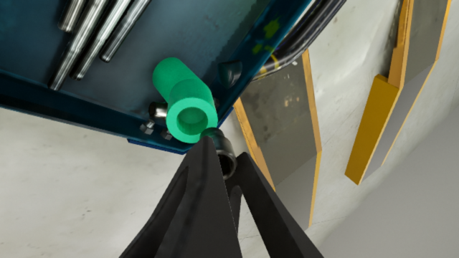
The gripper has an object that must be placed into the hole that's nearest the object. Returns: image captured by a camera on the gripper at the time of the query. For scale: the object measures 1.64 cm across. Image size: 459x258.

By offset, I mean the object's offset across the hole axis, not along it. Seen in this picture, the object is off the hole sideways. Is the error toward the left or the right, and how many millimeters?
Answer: Toward the right, 9.3 mm
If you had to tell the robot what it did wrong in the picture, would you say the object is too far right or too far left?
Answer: I'd say it's too far right.
